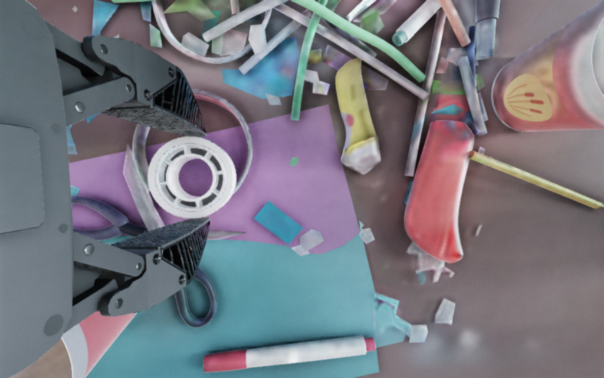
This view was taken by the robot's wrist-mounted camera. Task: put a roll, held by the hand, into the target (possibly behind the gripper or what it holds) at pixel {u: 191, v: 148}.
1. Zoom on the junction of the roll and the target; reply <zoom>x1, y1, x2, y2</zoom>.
<zoom>60, 0, 340, 280</zoom>
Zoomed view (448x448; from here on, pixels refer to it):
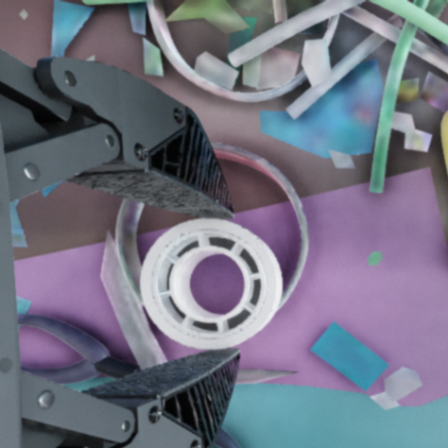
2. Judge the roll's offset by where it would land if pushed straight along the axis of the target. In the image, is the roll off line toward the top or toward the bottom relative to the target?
Toward the bottom
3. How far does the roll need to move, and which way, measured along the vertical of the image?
20.0 mm toward the top
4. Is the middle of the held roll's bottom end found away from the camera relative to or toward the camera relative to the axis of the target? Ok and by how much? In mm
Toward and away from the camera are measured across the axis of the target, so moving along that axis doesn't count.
toward, 10.3 mm
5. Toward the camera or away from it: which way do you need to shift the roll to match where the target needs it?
Away
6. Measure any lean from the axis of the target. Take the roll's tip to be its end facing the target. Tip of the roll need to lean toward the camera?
Yes
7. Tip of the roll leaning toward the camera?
No
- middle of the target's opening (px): [211, 237]
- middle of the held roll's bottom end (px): [221, 284]
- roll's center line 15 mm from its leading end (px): [213, 284]
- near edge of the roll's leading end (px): [282, 292]
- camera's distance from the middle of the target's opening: 22.5 cm
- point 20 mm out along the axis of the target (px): [193, 232]
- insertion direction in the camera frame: [-0.03, -0.04, 1.00]
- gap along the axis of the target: 8.8 mm
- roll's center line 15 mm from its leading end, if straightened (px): [209, 284]
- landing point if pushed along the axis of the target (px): [227, 284]
